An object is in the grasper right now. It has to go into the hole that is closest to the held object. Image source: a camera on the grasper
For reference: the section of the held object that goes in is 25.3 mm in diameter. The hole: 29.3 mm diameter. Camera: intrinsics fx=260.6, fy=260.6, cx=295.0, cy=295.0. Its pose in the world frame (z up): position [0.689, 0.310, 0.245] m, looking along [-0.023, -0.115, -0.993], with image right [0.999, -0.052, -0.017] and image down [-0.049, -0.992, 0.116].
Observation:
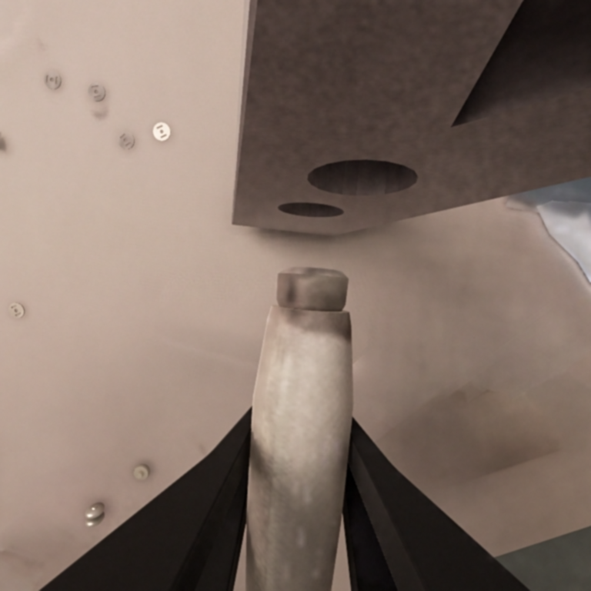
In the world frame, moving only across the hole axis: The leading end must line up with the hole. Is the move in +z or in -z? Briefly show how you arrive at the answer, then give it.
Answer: Move right ≈ 11.3 mm, along [0.98, -0.13, 0.12]
Move away from the camera ≈ -5.3 mm, along [0.12, -0.02, -0.99]
z: 11.3 × 0.12 + -5.3 × -0.99 = 6.6 mm
Answer: +z

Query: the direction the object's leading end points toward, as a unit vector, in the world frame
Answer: [0.13, 0.99, -0.10]

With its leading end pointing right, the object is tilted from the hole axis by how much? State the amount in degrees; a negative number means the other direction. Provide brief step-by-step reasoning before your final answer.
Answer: Leading end at (313, 270)
50 mm back along its center line: (300, 427)
If it were straight, that would be at (300, 419)
The difference has a component of 1.7 px right
At about 3.07 px/mm, that's 1.7 / 3.07 = 0.6 mm
Its back end leans asin(0.6 / 50) = 1° that way, so its leading end points left
Answer: -1

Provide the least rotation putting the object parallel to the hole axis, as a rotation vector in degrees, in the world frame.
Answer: [6, -1, 0]

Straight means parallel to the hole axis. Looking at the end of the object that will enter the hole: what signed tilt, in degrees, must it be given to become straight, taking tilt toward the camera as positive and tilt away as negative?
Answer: 6°

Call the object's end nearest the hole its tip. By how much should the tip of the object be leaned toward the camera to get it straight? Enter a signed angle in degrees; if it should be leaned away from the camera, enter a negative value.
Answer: 6°

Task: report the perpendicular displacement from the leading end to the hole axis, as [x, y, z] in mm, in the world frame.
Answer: [10.5, -1.3, 6.6]

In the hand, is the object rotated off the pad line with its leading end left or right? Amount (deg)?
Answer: right, 1°

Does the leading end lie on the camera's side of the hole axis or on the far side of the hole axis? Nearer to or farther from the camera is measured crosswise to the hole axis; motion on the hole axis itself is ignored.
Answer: far side

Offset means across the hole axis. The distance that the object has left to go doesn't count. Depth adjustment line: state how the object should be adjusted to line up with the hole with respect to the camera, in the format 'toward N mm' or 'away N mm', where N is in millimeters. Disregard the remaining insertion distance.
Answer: toward 5.3 mm
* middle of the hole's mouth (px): (360, 181)
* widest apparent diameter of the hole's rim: 110 px
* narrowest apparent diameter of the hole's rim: 36 px
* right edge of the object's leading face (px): (348, 272)
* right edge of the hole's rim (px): (415, 183)
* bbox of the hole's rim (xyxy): [307, 159, 417, 195]
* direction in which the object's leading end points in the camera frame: [0.08, -1.00, -0.02]
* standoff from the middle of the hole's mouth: 25.5 mm
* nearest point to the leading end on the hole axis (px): (350, 273)
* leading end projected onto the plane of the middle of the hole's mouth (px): (320, 185)
